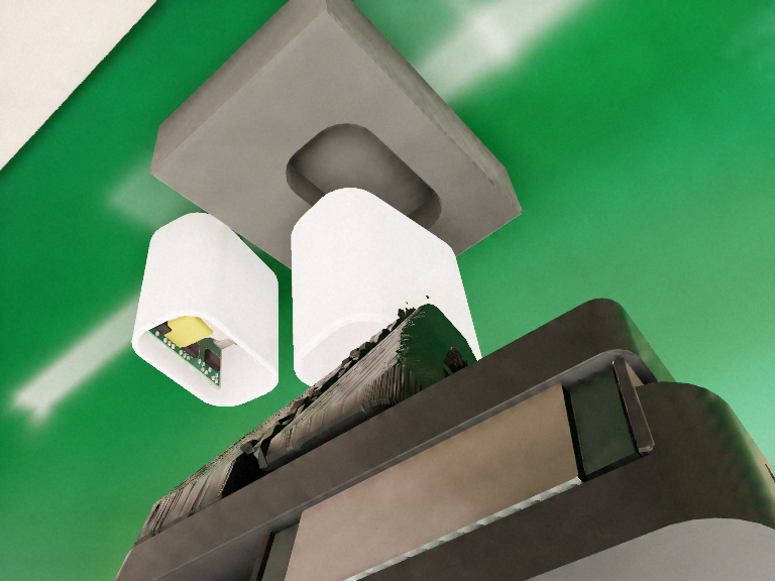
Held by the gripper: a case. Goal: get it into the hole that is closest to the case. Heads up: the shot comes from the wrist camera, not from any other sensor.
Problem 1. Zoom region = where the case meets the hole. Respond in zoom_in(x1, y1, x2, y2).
zoom_in(190, 70, 520, 400)
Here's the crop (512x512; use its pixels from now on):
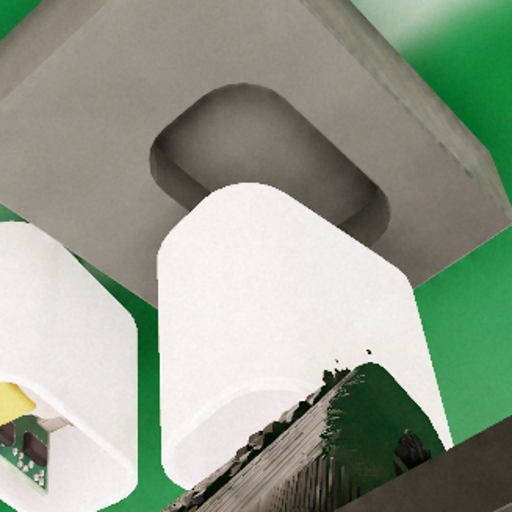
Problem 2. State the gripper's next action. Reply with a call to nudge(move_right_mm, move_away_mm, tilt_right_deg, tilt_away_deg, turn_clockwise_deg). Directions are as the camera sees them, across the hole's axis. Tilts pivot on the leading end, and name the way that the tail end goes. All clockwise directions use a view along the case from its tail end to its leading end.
nudge(-0.2, -6.2, 0, 0, 7)
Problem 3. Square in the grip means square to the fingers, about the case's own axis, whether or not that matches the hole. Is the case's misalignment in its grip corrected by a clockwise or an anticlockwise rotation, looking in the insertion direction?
Clockwise
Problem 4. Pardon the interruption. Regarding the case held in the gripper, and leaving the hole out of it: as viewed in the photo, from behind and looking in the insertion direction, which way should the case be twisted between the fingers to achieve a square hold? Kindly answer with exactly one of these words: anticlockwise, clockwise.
clockwise
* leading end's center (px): (288, 276)
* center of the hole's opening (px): (274, 190)
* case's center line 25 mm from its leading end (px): (304, 387)
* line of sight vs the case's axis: 43.1°
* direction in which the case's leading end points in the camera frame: [-0.11, -0.72, 0.69]
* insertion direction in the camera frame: [-0.11, -0.72, 0.69]
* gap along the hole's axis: 15.7 mm
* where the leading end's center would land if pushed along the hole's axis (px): (279, 217)
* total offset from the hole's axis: 6.2 mm
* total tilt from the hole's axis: 0.2°
